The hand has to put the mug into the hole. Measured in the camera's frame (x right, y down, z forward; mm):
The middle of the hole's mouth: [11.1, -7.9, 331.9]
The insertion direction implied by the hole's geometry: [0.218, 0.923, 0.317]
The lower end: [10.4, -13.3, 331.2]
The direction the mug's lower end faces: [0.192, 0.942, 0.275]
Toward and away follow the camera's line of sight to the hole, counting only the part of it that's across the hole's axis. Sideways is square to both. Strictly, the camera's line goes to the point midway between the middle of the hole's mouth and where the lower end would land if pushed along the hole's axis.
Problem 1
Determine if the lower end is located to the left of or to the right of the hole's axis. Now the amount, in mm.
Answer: 0.4 mm right
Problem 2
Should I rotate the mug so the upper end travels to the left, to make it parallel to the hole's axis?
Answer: Yes
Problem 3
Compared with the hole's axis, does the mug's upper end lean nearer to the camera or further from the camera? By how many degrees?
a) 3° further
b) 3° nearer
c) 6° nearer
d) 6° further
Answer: a
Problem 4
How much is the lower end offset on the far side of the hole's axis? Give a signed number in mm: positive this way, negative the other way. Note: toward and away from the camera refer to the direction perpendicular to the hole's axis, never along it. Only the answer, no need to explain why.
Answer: 1.0
